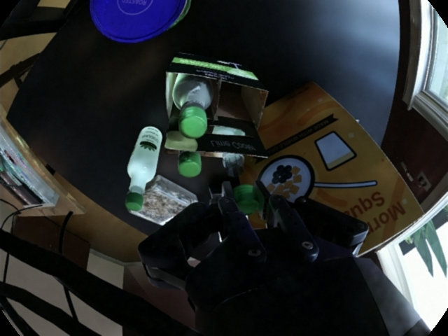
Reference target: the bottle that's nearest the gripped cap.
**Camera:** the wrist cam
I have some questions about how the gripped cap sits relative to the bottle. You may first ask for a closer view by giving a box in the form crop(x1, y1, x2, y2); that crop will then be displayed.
crop(200, 120, 310, 230)
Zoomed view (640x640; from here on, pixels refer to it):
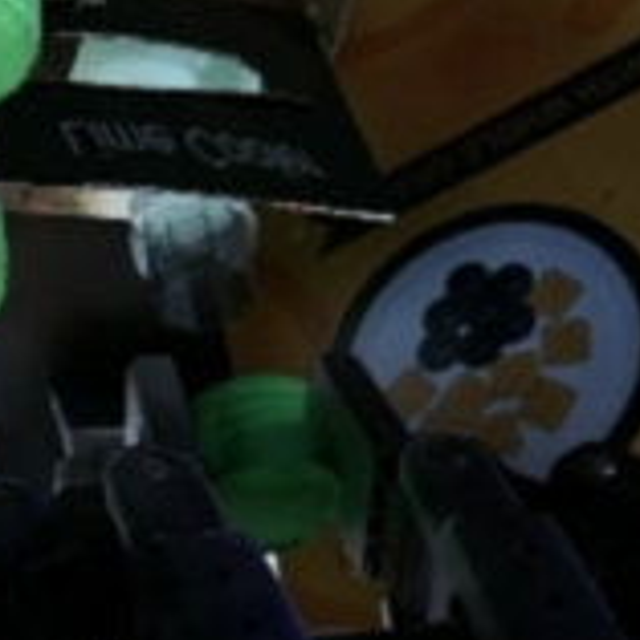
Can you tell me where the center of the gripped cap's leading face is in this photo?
[250, 425]
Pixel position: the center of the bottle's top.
[206, 298]
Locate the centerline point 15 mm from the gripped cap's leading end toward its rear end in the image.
[265, 500]
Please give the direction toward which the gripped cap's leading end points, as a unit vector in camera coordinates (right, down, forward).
[-0.08, -0.67, 0.74]
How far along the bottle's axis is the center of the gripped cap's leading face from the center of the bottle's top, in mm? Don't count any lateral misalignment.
37.9 mm
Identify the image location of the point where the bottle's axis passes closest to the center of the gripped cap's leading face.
[241, 463]
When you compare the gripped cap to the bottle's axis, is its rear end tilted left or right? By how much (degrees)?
left, 1°
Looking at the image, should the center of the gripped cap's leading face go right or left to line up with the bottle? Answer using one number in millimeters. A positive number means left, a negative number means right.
2.7
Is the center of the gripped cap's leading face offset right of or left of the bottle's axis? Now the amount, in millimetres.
right, 2.7 mm
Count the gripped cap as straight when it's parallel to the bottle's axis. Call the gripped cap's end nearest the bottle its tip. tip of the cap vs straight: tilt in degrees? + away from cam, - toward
+5°
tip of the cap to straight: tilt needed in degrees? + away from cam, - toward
-5°
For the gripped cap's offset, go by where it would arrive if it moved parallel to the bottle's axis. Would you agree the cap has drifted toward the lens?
Yes
